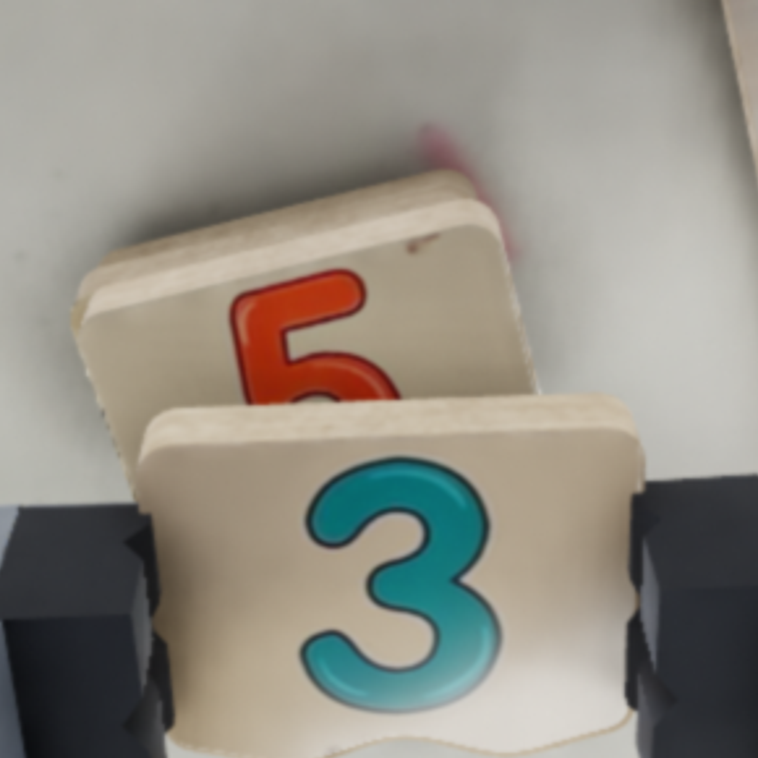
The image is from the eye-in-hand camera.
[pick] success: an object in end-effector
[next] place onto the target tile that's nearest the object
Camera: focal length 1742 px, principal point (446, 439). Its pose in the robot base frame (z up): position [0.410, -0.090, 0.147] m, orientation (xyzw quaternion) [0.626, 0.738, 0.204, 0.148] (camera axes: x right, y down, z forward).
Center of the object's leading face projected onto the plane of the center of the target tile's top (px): (392, 446)

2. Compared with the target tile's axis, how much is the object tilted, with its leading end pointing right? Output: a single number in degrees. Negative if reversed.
-1

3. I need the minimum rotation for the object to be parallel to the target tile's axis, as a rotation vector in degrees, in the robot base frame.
[1, 1, 0]

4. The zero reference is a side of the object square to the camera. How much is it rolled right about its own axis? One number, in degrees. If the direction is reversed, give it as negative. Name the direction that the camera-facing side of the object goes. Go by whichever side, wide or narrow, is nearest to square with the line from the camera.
0

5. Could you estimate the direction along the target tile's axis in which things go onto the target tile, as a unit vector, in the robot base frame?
[0.00, 0.00, -1.00]

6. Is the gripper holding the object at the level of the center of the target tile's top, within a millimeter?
No

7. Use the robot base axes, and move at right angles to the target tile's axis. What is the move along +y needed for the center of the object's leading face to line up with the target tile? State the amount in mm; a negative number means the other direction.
-5.9
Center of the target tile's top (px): (326, 419)
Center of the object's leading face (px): (394, 565)
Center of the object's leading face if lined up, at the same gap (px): (320, 536)
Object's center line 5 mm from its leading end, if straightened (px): (395, 603)

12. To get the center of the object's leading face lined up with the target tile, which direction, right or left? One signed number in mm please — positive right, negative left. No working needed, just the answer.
-5.6

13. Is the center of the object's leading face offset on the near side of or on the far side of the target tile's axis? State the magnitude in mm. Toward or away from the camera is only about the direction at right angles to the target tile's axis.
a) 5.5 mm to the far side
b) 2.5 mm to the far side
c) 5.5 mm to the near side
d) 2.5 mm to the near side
b

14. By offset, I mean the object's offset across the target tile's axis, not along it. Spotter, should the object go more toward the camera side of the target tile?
Yes
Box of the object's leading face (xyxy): [140, 390, 635, 726]

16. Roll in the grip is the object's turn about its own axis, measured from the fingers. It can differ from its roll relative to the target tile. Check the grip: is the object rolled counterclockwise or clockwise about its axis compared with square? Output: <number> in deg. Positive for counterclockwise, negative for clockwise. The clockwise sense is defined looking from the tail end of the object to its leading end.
0
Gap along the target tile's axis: 18.3 mm
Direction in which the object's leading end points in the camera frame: [-0.05, -0.47, 0.88]

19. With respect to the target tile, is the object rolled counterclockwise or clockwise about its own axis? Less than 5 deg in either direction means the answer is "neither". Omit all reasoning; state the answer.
Clockwise

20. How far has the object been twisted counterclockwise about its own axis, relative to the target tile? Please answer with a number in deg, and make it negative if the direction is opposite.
-13
